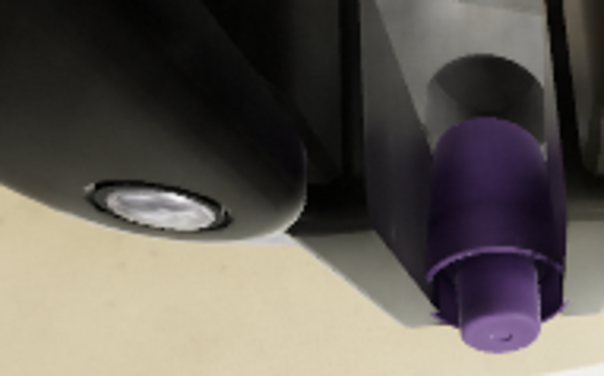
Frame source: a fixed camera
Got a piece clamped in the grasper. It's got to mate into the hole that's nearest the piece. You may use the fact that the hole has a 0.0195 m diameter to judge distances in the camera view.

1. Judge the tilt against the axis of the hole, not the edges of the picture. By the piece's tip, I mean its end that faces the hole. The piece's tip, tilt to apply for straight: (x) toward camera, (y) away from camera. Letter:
y
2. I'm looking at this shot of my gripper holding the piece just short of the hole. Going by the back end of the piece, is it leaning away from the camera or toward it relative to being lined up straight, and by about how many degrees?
Away from the camera, 2.7°
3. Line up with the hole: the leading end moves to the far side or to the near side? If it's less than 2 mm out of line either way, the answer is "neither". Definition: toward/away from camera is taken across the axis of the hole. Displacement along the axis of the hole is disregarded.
neither
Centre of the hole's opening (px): [489, 117]
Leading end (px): [490, 164]
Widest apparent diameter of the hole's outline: 130 px
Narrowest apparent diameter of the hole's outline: 113 px
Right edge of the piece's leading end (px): [545, 164]
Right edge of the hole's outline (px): [551, 118]
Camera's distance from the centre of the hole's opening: 8.4 cm
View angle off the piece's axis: 40.7°
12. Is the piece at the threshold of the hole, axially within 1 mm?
No
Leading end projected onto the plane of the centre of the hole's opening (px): [486, 119]
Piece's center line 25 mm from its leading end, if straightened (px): [502, 302]
